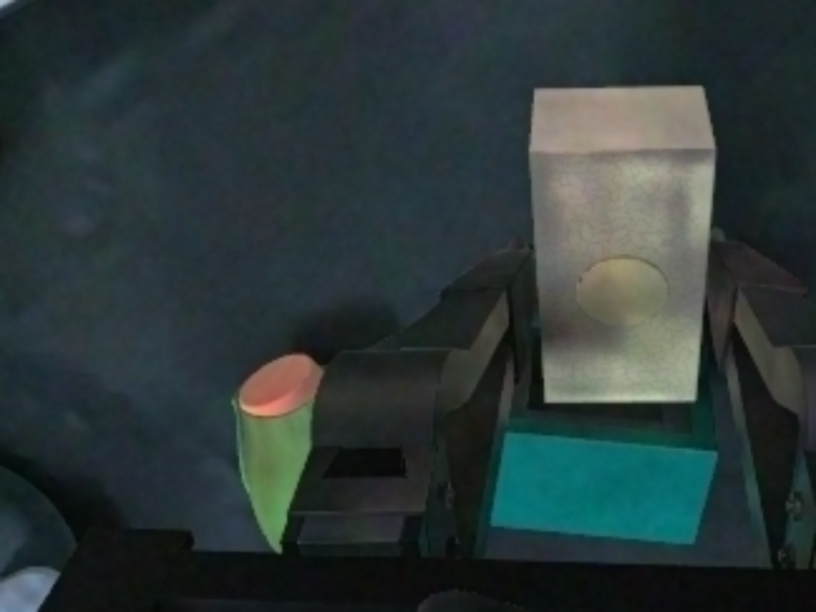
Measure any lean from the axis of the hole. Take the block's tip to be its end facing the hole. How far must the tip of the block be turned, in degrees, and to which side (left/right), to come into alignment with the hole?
6 degrees, left
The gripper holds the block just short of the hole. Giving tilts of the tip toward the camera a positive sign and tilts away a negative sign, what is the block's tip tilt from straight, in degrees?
-2°
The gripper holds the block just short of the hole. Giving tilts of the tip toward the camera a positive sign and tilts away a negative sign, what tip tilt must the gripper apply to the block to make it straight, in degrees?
+2°
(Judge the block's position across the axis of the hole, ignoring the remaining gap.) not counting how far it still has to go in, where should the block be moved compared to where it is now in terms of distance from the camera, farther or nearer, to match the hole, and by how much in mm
farther, 1.5 mm
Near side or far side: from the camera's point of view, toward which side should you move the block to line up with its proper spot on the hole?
Far side
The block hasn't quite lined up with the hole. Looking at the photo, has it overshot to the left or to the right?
It has overshot to the right.
